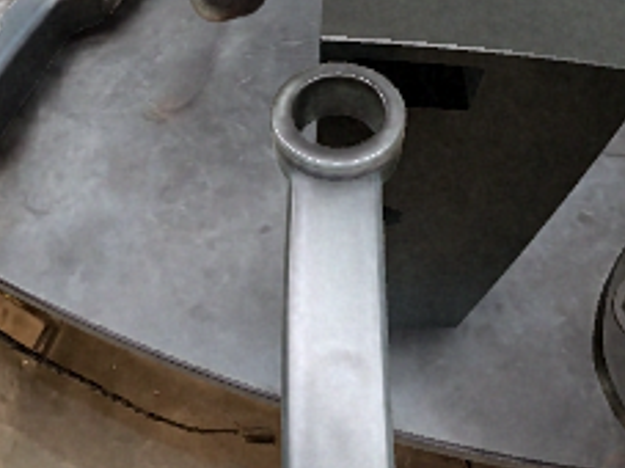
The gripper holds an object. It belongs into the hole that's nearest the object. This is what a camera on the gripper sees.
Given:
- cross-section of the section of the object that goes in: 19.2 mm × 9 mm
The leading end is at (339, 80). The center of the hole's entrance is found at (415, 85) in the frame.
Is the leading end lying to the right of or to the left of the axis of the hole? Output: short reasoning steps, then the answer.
Leading end at (339, 80), hole at (415, 85)
Gap along the axis ≈ 1.1 mm
Pushed straight in, it lands at (339, 75)
Its miss has a component of 75.6 px left
Scale that way ≈ 6.23 px/mm
Offset = 75.6 / 6.23 = 12.1 mm
Answer: Left
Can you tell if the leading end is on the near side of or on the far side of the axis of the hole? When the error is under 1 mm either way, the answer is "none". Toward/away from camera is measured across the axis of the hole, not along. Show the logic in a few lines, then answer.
Leading end at (339, 80), hole at (415, 85)
Gap along the axis ≈ 1.1 mm
Pushed straight in, it lands at (339, 75)
Its miss has a component of 13.4 px to the near side
Scale that way ≈ 4.22 px/mm
Offset = 13.4 / 4.22 = 3.2 mm
Answer: Near side
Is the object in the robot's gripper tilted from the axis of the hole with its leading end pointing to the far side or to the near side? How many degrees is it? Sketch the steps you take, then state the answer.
Leading end at (339, 80)
50 mm back along its center line: (334, 416)
If it were straight, that would be at (337, 416)
The difference has a component of 0.8 px to the near side
At about 1.34 px/mm, that's 0.8 / 1.34 = 0.6 mm
Its rear end leans asin(0.6 / 50) = 1° that way, so its leading end points to the far side
Answer: Far side, 1°
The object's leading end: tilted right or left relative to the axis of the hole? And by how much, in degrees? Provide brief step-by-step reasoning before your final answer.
Leading end at (339, 80)
50 mm back along its center line: (334, 416)
If it were straight, that would be at (337, 416)
The difference has a component of 2.5 px left
At about 8.86 px/mm, that's 2.5 / 8.86 = 0.3 mm
Its rear end leans asin(0.3 / 50) = 0° that way
Answer: 0°
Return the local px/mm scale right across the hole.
6.1
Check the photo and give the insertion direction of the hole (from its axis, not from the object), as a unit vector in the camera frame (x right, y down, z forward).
[-0.02, -0.85, 0.53]
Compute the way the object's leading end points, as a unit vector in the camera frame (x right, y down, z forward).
[-0.02, -0.84, 0.54]
